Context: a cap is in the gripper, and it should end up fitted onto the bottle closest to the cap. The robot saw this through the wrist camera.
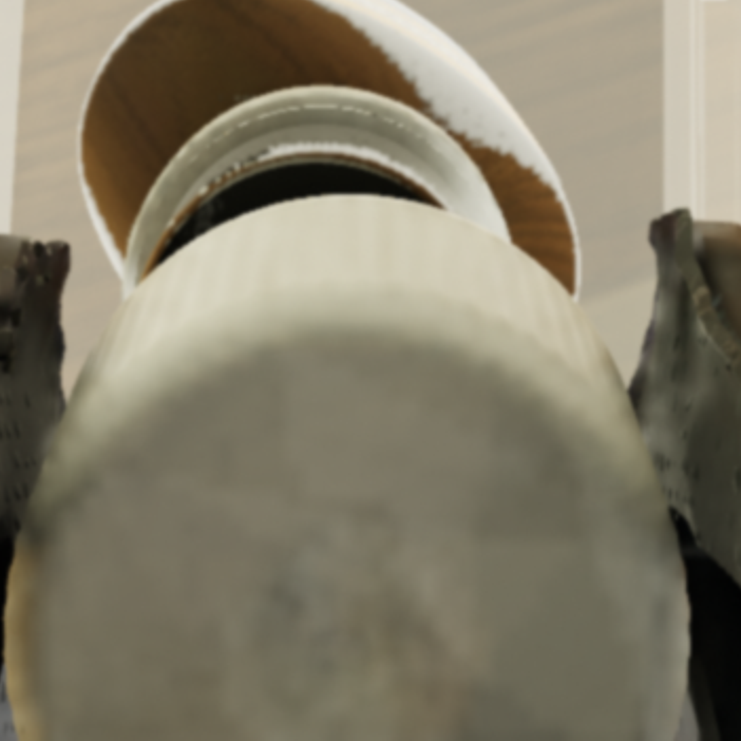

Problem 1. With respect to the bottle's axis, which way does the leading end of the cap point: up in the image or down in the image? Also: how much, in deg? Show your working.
Leading end at (349, 492)
10 mm back along its center line: (348, 586)
If it were straight, that would be at (347, 570)
The difference has a component of 16.4 px down in the image
At about 23.09 px/mm, that's 16.4 / 23.09 = 0.7 mm
Its tail end leans asin(0.7 / 10) = 4° that way, so its leading end points up in the image
=> 4° up
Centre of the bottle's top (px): (314, 345)
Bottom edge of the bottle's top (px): (313, 543)
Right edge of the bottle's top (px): (502, 345)
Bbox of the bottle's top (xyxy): [128, 154, 499, 541]
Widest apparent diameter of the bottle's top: 389 px
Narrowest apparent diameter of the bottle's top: 370 px
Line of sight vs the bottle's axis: 15°
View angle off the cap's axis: 23°

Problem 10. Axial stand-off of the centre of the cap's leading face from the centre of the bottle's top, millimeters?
Unclear from nearly end-on: probably 24 to 38 mm. A side view would settle it.
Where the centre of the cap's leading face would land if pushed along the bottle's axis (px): (354, 347)
